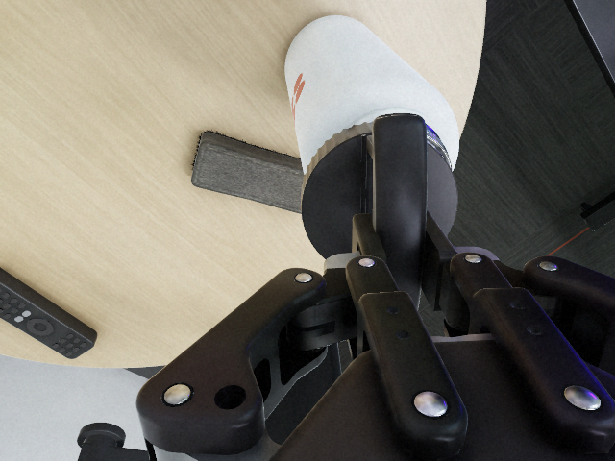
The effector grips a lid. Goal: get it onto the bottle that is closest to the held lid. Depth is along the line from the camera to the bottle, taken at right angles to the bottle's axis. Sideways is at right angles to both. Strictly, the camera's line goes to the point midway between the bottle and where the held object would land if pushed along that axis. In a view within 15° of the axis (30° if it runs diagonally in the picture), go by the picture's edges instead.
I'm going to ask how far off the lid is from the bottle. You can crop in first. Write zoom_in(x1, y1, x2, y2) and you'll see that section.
zoom_in(200, 40, 550, 390)
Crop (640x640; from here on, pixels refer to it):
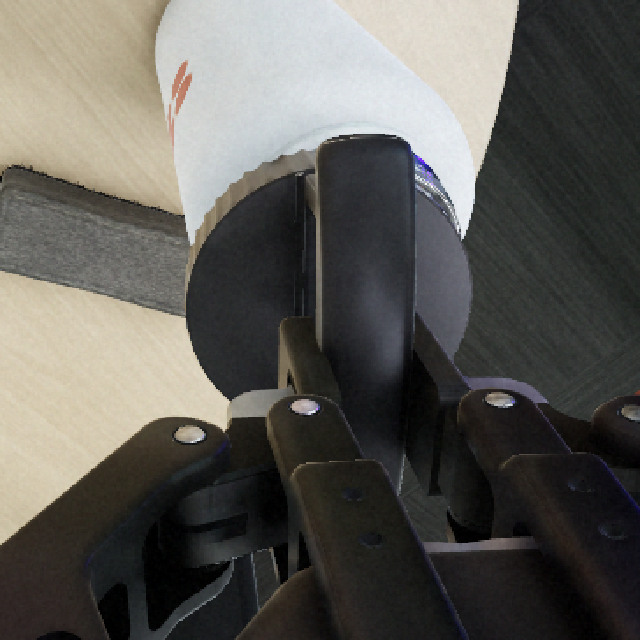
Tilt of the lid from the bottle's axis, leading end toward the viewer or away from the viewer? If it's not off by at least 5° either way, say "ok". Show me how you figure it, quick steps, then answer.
If it were straight, the lid would be seen about 32° from end-on
It's seen about 22° from end-on
Its back end leans 32 - 22 = 10° toward the viewer, so its leading end points away from the viewer
Answer: away
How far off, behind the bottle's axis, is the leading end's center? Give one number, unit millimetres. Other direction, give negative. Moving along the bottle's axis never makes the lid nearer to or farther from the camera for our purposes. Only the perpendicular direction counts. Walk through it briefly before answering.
Leading end at (316, 279), bottle at (361, 265)
Gap along the axis ≈ 12.7 mm
Pushed straight on, it lands at (306, 256)
Its miss has a component of 32.4 px toward the viewer
Scale that way ≈ 3.08 px/mm
Offset = 32.4 / 3.08 = 10.5 mm
Answer: -10.5
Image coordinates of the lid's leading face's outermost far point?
(368, 381)
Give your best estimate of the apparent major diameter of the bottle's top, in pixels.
212 px
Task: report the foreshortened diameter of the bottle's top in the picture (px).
173 px
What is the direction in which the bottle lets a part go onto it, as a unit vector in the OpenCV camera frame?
[-0.09, -0.56, 0.82]
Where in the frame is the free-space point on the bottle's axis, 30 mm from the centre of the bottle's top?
(392, 322)
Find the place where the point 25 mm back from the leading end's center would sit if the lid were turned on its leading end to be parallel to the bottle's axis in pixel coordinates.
(338, 331)
